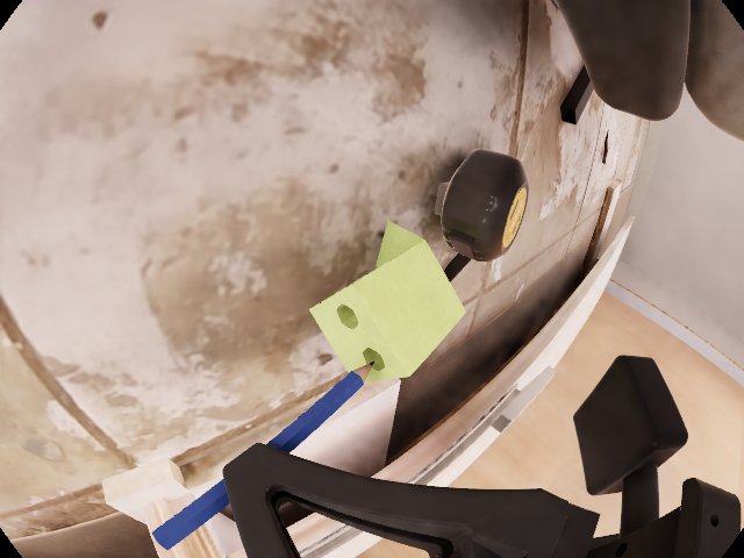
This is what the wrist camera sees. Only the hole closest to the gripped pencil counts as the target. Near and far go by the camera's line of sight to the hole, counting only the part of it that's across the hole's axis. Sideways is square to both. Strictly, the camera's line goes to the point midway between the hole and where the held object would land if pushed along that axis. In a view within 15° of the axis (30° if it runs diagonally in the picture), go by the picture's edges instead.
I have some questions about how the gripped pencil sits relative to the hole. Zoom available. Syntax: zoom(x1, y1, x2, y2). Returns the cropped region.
zoom(310, 310, 430, 430)
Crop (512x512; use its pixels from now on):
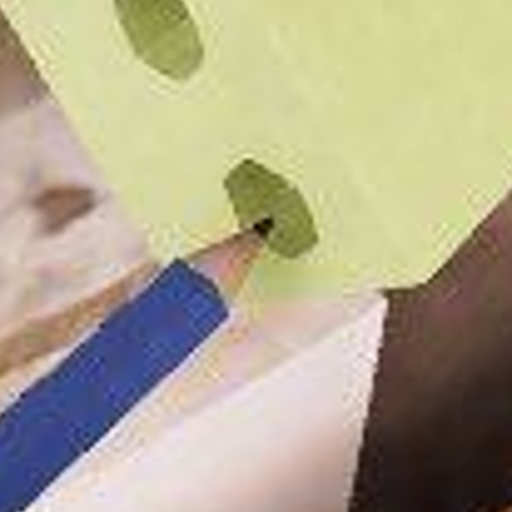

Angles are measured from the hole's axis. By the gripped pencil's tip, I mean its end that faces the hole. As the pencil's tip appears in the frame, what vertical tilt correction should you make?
Tip tilted down

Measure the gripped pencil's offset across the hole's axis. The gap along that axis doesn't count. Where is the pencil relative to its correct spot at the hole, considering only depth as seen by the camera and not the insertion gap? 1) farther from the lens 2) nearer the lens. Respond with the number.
2
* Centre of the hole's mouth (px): (270, 210)
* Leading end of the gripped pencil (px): (275, 217)
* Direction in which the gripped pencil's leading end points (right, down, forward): [0.60, -0.41, 0.68]
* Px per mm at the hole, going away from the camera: 6.2
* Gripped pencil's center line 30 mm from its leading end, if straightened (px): (26, 432)
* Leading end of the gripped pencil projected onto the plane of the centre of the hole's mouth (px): (289, 204)
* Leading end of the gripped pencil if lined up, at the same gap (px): (256, 222)
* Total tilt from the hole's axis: 2°
